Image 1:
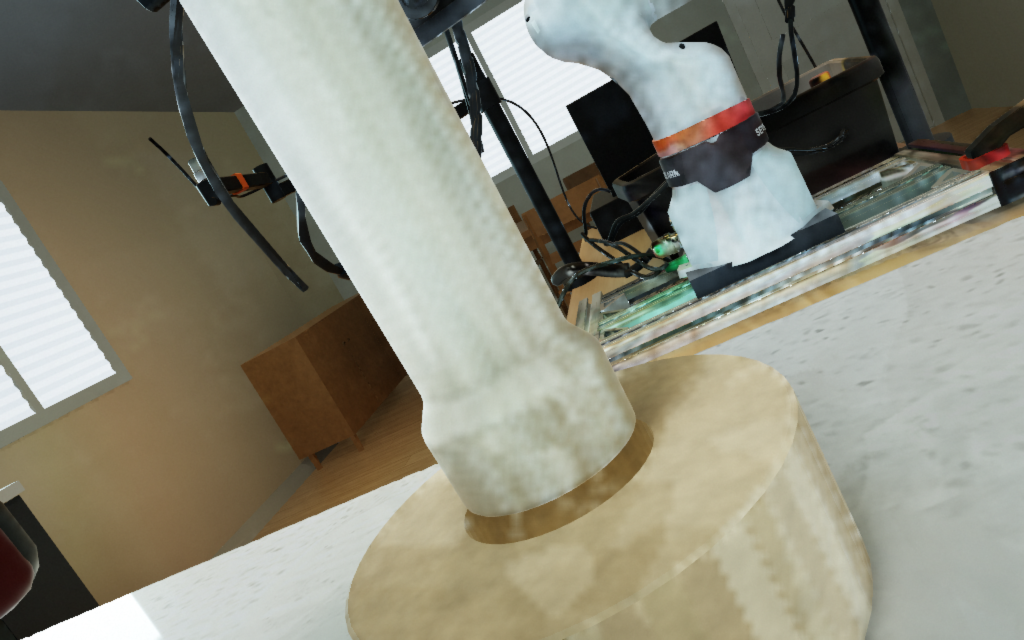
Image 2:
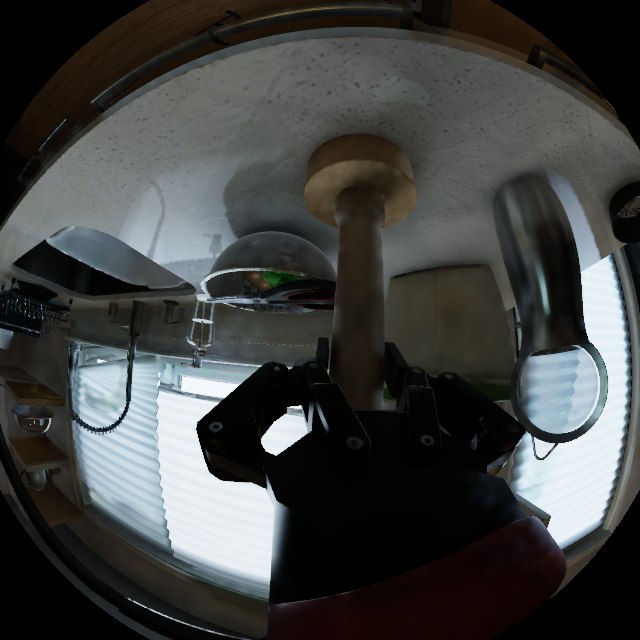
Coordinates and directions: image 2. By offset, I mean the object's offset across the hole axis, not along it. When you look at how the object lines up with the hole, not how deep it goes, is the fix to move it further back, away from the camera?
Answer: Yes
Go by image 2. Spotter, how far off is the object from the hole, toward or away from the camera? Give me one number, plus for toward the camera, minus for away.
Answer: +2.9 mm
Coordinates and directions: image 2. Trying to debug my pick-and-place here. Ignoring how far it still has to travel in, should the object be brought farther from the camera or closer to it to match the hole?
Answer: Farther
